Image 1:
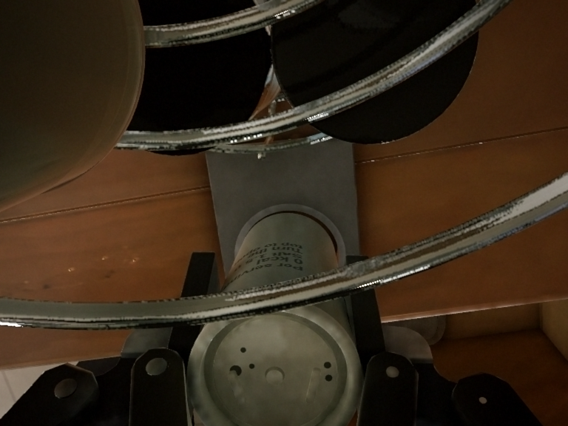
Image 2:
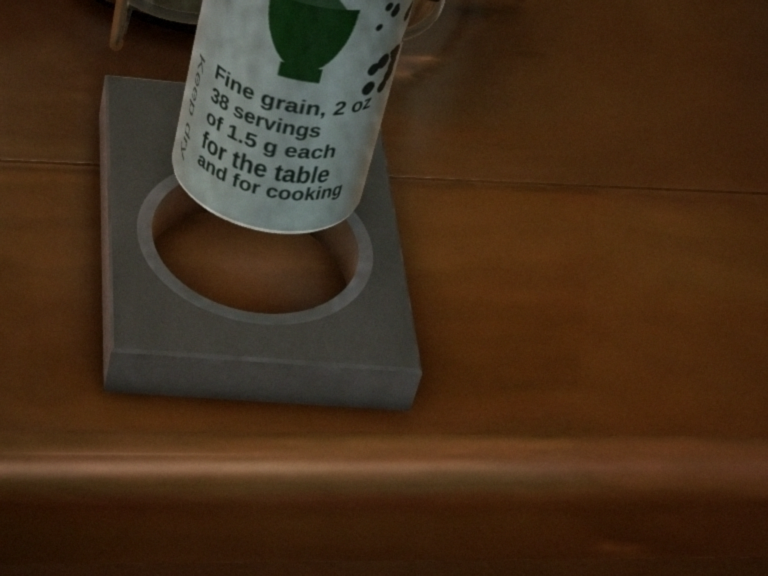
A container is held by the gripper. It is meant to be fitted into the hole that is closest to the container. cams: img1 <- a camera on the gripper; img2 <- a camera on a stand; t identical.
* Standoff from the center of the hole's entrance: 14 mm
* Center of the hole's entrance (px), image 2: (256, 239)
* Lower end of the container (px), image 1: (287, 258)

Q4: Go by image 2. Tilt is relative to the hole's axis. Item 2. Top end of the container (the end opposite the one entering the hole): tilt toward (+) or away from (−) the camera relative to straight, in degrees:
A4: -6°

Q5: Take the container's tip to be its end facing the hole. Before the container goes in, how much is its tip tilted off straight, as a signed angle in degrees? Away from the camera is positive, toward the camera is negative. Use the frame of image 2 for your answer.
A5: -6°
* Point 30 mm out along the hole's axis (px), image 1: (286, 286)
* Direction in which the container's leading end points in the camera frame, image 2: [-0.23, 0.77, 0.60]
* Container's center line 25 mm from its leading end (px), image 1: (285, 278)
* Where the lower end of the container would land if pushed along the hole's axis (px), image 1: (289, 246)

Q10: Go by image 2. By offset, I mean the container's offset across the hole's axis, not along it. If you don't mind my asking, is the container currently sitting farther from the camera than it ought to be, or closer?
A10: farther

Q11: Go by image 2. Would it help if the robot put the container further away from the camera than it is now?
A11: No
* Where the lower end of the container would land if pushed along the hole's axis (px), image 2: (255, 223)
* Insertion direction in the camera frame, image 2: [-0.21, 0.71, 0.67]
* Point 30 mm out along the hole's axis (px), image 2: (280, 133)
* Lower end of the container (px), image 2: (266, 177)
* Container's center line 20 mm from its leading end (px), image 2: (285, 99)
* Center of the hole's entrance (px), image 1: (289, 256)

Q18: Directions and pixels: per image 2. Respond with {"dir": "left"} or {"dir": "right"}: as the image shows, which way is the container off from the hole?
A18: {"dir": "left"}

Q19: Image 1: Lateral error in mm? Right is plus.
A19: -1 mm
